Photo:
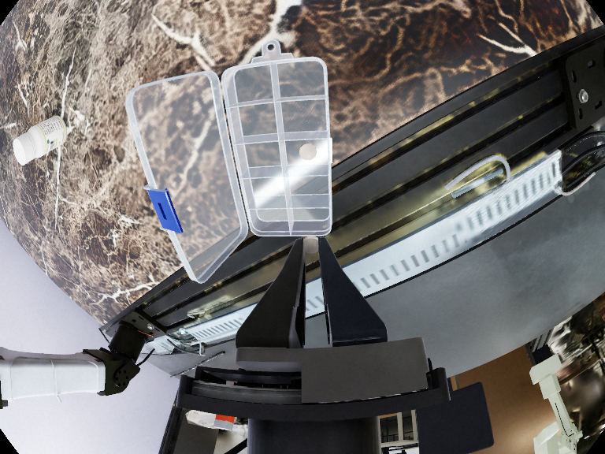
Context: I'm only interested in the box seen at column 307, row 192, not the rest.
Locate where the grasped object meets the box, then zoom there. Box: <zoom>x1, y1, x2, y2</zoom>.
<zoom>260, 150, 390, 280</zoom>
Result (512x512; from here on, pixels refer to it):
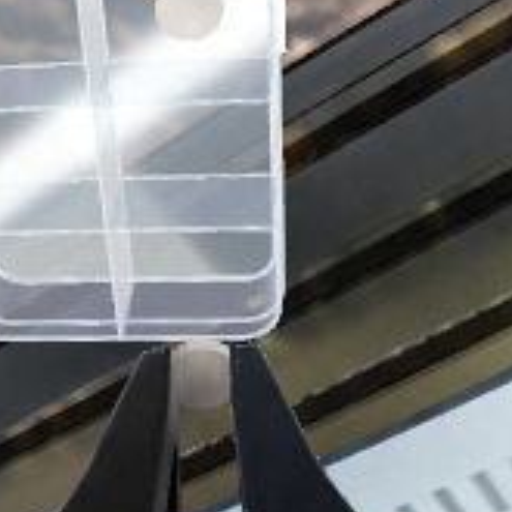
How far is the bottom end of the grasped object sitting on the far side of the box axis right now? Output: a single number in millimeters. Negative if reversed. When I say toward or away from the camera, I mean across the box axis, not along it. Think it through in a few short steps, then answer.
Leading end at (202, 364), box at (187, 167)
Gap along the axis ≈ 30.9 mm
Pushed straight in, it lands at (211, 255)
Its miss has a component of 84.4 px to the far side
Scale that way ≈ 4.83 px/mm
Offset = 84.4 / 4.83 = 17.5 mm
Final answer: 17.5
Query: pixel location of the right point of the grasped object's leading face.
(240, 366)
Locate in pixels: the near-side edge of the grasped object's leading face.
(206, 334)
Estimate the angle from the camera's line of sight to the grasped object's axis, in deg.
40
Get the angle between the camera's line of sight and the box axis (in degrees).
29
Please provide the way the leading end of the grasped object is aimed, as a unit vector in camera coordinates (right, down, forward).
[0.00, -0.59, 0.81]
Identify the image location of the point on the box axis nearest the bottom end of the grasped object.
(172, 268)
